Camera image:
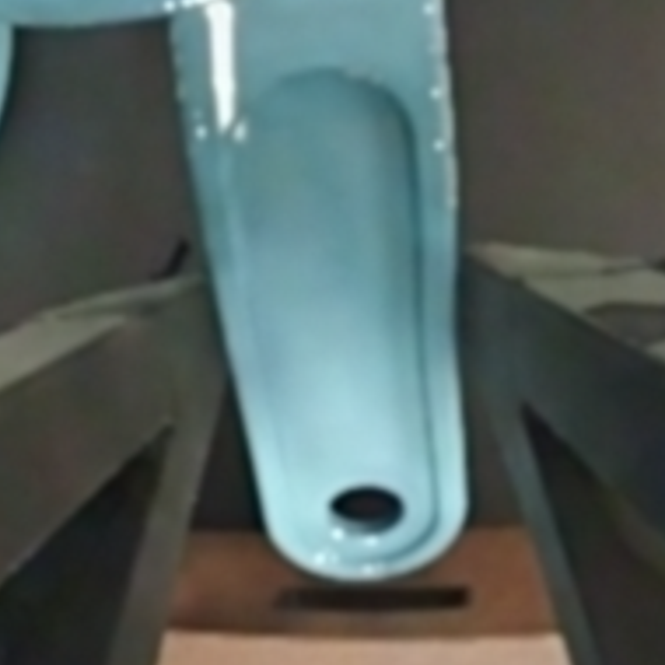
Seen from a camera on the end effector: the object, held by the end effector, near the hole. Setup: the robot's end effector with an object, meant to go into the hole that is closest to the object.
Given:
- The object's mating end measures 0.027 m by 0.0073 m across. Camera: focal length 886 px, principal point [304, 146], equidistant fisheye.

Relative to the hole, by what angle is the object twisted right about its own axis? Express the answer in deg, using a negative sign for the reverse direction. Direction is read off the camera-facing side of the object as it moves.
9

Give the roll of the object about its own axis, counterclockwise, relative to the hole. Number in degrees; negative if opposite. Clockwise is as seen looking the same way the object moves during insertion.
9

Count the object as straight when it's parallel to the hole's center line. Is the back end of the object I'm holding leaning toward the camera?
Yes.

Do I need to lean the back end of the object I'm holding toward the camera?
No.

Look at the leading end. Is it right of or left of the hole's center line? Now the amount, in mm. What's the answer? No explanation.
Left, 0.1 mm

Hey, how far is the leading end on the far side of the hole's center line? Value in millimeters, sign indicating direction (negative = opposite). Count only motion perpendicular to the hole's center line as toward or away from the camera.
-1.7
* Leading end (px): [369, 562]
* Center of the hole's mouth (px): [372, 599]
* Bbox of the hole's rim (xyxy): [275, 586, 466, 609]
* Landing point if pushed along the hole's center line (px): [372, 604]
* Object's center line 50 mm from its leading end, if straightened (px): [344, 224]
